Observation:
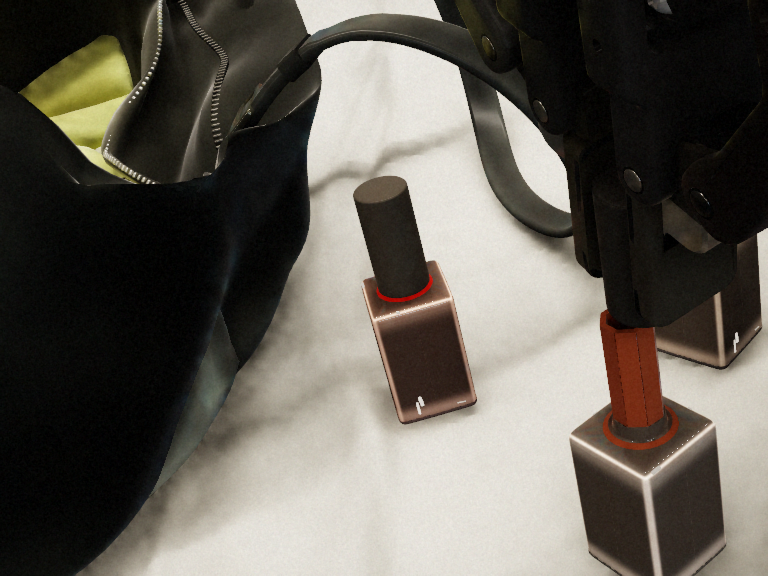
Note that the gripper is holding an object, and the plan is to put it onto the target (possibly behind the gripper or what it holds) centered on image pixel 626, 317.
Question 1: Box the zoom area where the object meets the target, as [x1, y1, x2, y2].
[550, 220, 740, 410]
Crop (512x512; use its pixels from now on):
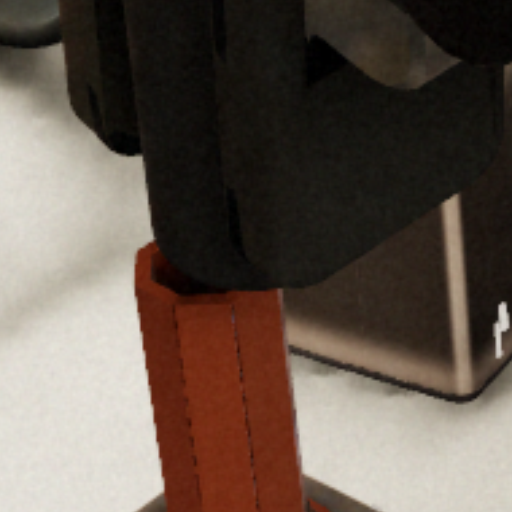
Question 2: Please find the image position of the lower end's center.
(255, 218)
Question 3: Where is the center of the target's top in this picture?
(204, 263)
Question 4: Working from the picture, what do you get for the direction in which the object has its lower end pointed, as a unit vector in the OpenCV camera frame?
[0.23, 0.70, 0.68]
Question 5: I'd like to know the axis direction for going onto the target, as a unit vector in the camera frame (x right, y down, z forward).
[0.22, 0.82, 0.52]
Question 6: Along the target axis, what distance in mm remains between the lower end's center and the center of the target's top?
8 mm
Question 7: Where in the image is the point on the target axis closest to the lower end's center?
(194, 183)
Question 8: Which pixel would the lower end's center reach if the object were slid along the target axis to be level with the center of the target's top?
(265, 299)
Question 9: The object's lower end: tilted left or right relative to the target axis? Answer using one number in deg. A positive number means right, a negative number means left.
-1
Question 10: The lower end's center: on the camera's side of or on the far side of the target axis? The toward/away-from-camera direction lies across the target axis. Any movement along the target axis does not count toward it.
Camera's side
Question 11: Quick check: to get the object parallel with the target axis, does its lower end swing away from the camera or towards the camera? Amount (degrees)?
Towards, 12 degrees
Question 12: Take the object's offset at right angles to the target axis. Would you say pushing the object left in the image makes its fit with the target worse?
No
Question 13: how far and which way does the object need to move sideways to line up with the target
5 mm left
